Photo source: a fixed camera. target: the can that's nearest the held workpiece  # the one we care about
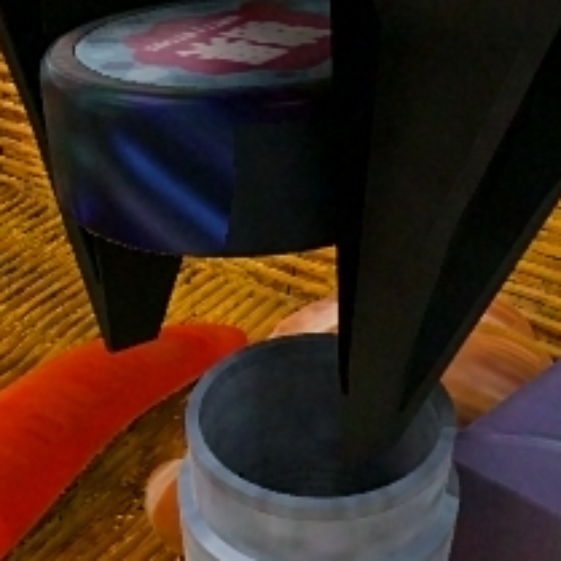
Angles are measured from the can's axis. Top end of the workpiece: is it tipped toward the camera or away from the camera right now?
away
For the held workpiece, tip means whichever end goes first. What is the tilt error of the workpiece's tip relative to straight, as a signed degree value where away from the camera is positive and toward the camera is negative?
-6°
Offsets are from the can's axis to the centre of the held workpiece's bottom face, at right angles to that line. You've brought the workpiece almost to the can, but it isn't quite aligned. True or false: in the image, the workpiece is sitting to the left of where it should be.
True
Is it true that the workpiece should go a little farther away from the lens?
No
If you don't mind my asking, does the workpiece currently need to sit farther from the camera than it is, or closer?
closer
